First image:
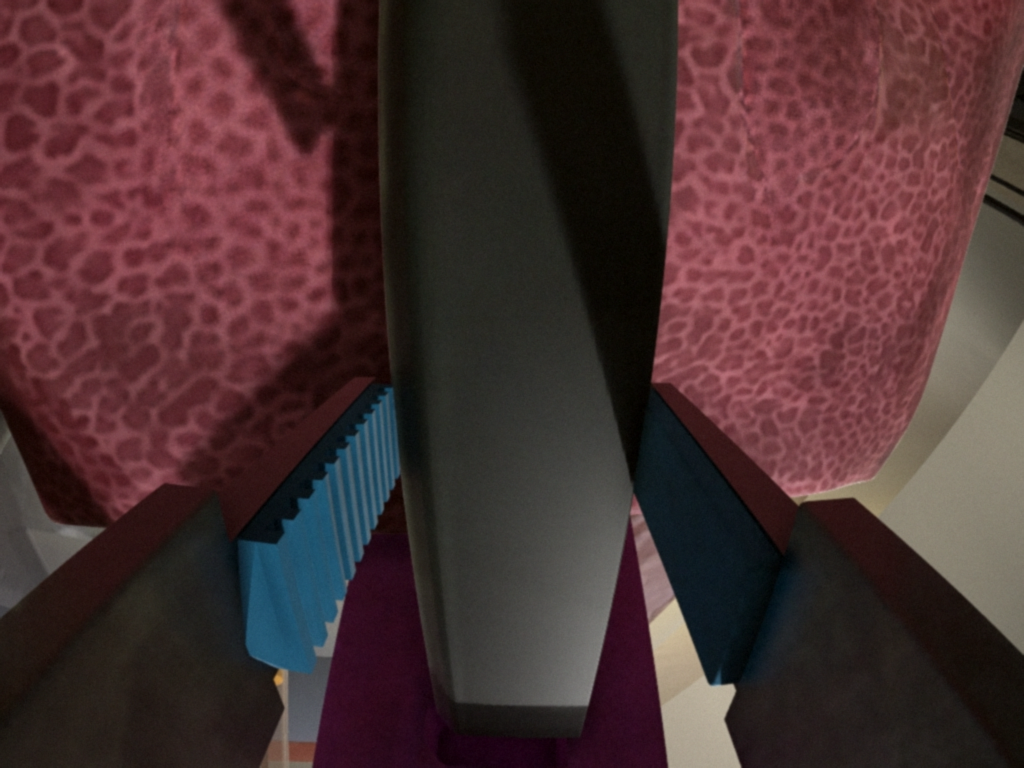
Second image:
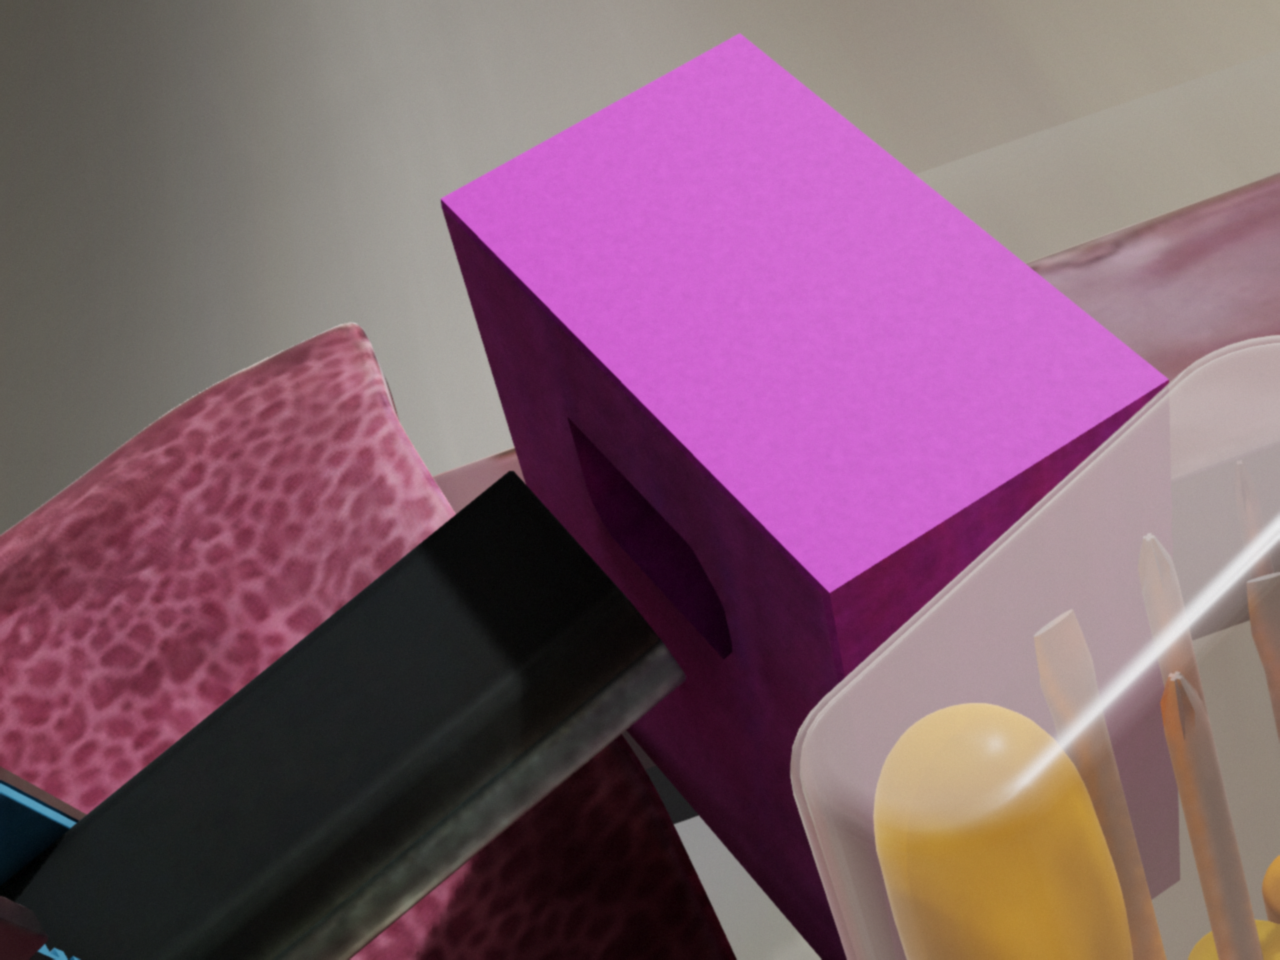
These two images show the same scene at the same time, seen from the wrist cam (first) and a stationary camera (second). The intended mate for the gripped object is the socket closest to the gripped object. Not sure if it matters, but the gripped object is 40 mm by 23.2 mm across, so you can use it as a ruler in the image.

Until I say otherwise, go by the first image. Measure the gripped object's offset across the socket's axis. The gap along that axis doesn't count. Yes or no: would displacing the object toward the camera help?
Yes
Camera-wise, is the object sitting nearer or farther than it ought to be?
farther
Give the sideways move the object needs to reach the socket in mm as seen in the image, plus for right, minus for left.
-3.7 mm
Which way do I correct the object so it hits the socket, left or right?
left
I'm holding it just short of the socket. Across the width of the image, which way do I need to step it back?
To the left.
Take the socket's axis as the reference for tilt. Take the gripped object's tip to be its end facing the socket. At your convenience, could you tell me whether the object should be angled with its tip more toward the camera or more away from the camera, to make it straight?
Away
